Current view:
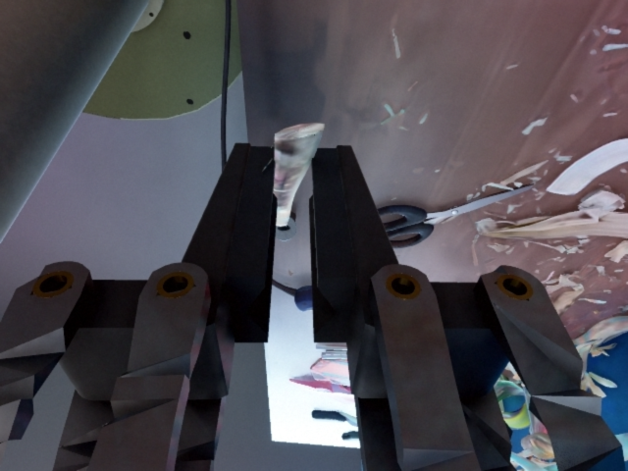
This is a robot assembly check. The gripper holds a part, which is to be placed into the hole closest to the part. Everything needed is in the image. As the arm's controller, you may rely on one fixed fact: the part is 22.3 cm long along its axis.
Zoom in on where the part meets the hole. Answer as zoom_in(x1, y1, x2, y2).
zoom_in(240, 170, 340, 270)
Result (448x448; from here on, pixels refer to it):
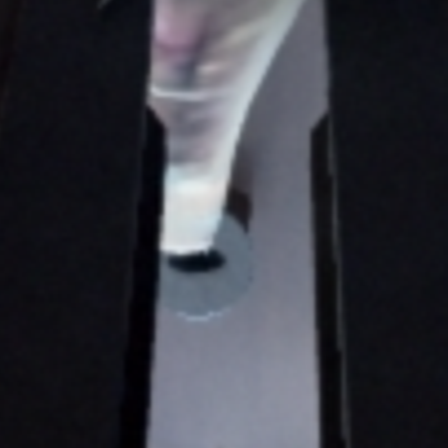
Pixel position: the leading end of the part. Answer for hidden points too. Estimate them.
(185, 242)
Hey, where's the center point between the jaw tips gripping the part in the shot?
(239, 54)
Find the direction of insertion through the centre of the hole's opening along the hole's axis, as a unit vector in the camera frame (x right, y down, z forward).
[-0.09, 0.00, 1.00]
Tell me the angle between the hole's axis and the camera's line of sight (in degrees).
1 degree
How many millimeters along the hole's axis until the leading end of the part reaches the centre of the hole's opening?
Unclear from nearly end-on: probably 1 to 35 mm. A side view would settle it.
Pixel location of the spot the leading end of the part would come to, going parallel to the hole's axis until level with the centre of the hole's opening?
(184, 245)
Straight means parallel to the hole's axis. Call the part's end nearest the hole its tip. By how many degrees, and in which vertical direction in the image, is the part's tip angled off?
4° down
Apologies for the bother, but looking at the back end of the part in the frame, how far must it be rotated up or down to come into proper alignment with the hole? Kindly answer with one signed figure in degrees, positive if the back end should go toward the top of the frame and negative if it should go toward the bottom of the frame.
-4°
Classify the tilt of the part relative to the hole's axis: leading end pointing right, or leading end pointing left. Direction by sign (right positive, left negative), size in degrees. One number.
-1
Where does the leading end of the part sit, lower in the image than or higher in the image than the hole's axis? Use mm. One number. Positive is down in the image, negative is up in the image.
-3
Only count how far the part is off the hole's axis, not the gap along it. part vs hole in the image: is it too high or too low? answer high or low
high
